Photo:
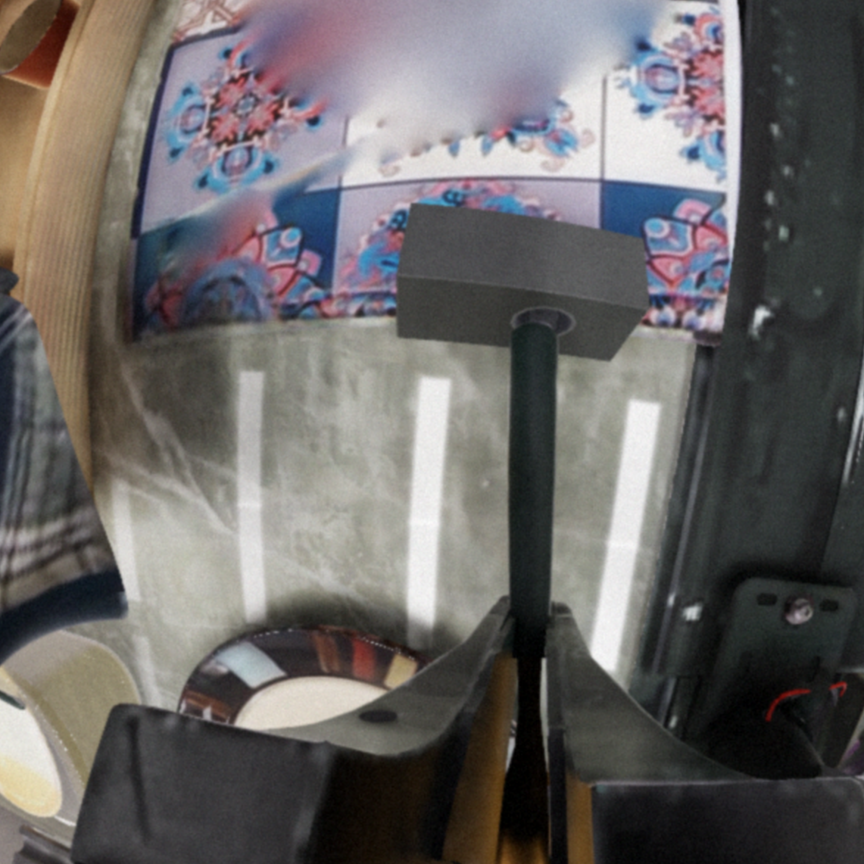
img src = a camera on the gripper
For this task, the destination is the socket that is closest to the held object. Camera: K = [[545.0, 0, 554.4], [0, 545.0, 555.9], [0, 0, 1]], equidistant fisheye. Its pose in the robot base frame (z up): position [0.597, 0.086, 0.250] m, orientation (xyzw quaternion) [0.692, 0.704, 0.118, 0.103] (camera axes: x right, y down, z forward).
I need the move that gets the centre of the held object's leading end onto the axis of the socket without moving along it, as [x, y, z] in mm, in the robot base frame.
[4.9, 2.4, -9.6]

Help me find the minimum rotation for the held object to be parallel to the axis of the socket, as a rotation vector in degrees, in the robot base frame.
[0, 0, 0]

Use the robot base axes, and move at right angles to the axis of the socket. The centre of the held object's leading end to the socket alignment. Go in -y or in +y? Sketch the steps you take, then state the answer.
Move right ≈ 2.5 mm, along [0.01, 1.00, -0.01]
Move away from the camera ≈ 10.7 mm, along [0.45, -0.02, -0.89]
y: 2.5 × 1.0 + 10.7 × -0.02 = 2.3 mm
Final answer: +y

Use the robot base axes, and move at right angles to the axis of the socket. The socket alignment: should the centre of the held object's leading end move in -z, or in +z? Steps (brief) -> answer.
Move right ≈ 2.5 mm, along [0.01, 1.00, -0.01]
Move away from the camera ≈ 10.7 mm, along [0.45, -0.02, -0.89]
z: 2.5 × -0.01 + 10.7 × -0.89 = -9.5 mm
Final answer: -z

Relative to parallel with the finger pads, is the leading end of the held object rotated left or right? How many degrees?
left, 2°

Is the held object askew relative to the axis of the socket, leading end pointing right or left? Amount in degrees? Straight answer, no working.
0°

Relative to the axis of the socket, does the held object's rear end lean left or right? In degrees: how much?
0°

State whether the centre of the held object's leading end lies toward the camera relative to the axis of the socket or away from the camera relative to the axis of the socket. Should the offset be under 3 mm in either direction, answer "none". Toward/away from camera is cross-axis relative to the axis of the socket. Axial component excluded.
toward

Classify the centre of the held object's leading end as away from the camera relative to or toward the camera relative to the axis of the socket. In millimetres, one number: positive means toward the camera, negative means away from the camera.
10.7
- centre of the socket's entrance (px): [543, 322]
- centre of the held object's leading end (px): [534, 326]
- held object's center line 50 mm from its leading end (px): [530, 496]
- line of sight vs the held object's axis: 56°
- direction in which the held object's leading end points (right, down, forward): [0.01, -0.99, 0.16]
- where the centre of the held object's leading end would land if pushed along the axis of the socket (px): [535, 302]
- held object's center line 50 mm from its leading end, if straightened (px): [530, 497]
